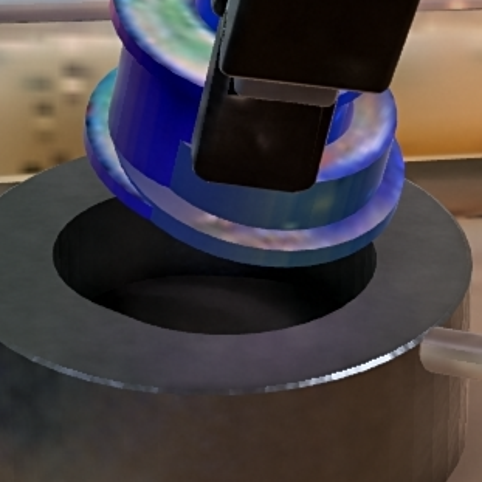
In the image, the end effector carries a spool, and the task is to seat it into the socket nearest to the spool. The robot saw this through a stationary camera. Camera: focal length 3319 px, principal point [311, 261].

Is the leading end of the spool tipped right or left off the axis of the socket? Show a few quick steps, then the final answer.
Leading end at [240, 161]
10 mm back along its center line: [252, 120]
If it were straight, that would be at [240, 112]
The difference has a component of 11.6 px right
At about 5.54 px/mm, that's 11.6 / 5.54 = 2.1 mm
Its rear end leans asin(2.1 / 10) = 12° that way, so its leading end points left
Answer: left

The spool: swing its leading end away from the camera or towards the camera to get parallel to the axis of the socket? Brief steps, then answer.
If it were straight, the spool would be seen about 62° from end-on
It's seen about 50° from end-on
Its rear end leans 62 - 50 = 12° towards the camera, so its leading end points away from the camera
Answer: towards

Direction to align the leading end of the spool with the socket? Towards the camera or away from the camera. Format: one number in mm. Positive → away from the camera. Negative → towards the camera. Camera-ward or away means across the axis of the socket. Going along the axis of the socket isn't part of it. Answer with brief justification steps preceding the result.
Leading end at [240, 161], socket at [213, 255]
Gap along the axis ≈ 19.4 mm
Pushed straight in, it lands at [241, 254]
Its miss has a component of 0.8 px away from the camera
Scale that way ≈ 2.68 px/mm
Offset = 0.8 / 2.68 = 0.3 mm
Answer: -0.3

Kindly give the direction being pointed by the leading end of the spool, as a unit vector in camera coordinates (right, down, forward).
[-0.22, 0.72, 0.65]

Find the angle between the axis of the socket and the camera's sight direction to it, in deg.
60

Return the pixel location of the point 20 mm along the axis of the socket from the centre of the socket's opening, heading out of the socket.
[212, 159]

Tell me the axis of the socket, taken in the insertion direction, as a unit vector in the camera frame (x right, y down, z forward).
[0.00, 0.87, 0.50]
